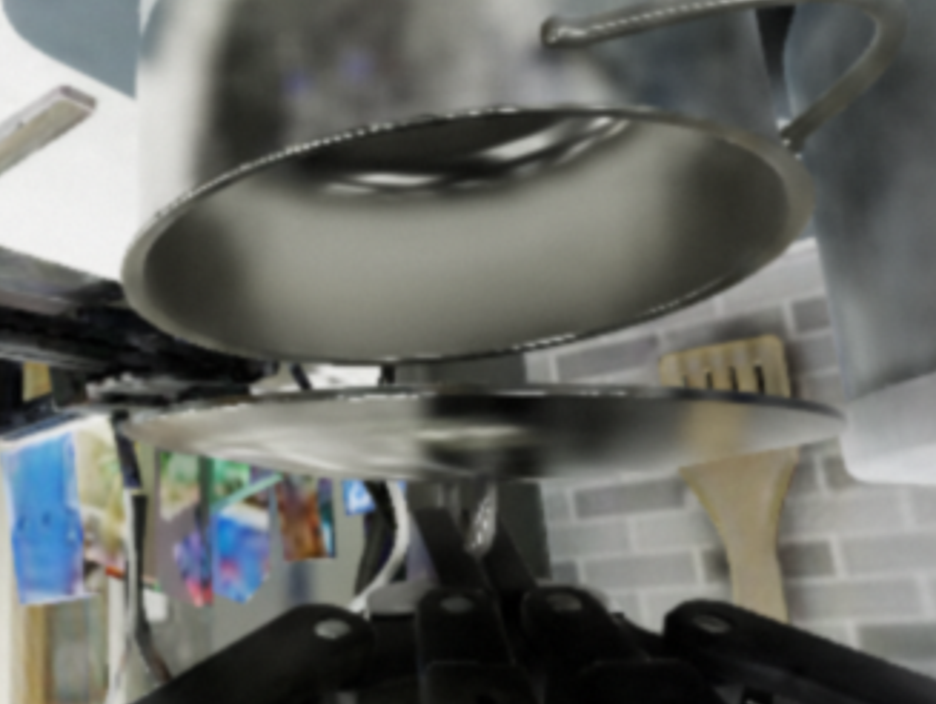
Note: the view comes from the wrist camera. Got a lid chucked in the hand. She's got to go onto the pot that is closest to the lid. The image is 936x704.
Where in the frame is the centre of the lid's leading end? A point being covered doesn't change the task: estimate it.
(463, 434)

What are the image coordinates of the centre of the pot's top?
(452, 283)

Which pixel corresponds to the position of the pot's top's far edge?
(460, 364)

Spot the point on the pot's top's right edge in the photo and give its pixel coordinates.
(798, 243)

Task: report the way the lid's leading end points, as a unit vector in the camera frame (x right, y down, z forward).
[0.01, -0.99, 0.15]

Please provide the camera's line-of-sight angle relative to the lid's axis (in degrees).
84 deg

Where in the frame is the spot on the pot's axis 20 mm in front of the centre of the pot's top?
(463, 387)

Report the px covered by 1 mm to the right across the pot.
5.4

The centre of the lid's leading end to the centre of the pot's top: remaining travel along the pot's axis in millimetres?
28.5 mm

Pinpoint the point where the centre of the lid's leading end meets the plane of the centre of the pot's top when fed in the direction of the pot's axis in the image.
(448, 285)

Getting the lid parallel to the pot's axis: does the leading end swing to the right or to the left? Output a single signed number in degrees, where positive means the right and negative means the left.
-5

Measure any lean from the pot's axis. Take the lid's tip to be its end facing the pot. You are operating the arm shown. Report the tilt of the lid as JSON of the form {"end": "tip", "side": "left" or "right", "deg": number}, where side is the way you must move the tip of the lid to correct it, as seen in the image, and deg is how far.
{"end": "tip", "side": "left", "deg": 5}

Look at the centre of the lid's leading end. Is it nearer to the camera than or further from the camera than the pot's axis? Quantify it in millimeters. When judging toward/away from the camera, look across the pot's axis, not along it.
further, 0.5 mm

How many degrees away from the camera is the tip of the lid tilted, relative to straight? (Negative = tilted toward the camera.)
-4°

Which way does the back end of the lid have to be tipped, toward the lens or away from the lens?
Toward the lens
